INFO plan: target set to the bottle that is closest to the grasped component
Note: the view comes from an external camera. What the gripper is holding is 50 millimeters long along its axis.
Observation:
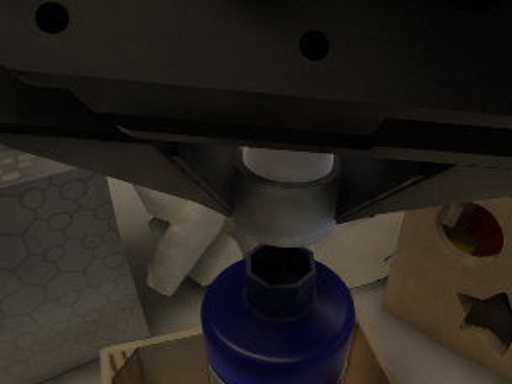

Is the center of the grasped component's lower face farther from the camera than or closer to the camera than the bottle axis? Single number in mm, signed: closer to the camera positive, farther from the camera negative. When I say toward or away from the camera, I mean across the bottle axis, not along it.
+2.9

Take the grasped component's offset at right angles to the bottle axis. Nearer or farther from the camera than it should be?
nearer

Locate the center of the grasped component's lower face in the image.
(284, 216)

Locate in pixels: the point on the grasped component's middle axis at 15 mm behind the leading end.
(287, 166)

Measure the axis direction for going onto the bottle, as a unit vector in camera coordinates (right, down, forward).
[-0.09, 0.73, 0.67]

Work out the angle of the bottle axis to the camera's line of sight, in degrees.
46 degrees

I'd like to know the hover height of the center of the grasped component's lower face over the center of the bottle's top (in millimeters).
20.0 mm

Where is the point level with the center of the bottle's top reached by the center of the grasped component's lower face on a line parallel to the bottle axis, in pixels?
(282, 269)

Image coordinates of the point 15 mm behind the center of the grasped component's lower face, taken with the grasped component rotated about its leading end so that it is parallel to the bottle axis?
(286, 168)
